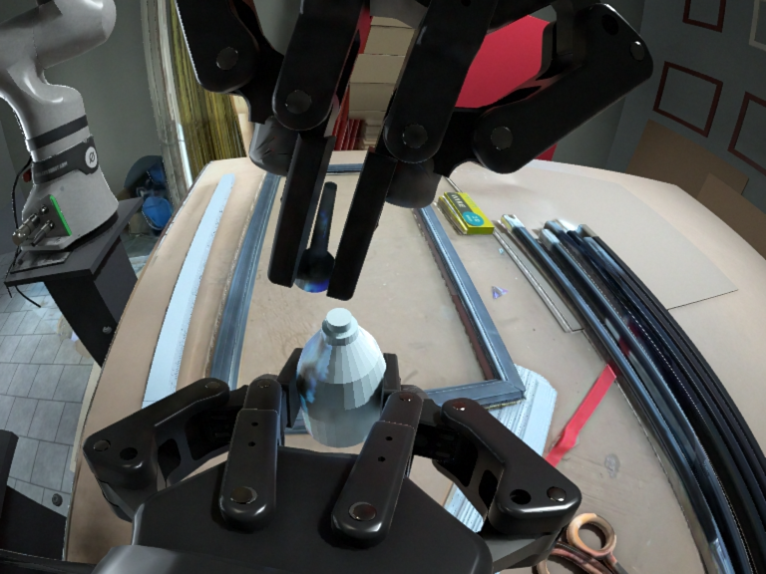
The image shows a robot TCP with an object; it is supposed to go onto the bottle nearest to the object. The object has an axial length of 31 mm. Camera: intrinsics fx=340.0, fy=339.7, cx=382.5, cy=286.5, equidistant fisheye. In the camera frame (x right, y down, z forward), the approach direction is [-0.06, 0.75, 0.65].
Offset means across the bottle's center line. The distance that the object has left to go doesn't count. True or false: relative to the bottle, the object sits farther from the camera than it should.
False
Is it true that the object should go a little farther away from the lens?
Yes
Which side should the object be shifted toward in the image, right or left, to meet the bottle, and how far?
Right, 7 mm
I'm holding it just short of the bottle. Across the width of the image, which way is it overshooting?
To the left.
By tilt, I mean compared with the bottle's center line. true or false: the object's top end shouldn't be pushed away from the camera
false
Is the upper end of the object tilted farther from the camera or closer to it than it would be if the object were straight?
closer
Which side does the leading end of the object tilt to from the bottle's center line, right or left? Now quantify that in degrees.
10° left
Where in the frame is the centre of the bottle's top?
(339, 316)
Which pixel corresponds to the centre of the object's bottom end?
(314, 274)
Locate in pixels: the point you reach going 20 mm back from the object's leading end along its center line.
(323, 221)
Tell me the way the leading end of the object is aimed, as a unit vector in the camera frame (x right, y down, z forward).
[-0.26, 0.62, 0.74]
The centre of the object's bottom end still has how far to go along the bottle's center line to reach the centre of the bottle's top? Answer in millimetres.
25 mm
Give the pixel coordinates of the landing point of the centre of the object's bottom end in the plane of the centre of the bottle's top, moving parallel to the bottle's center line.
(319, 332)
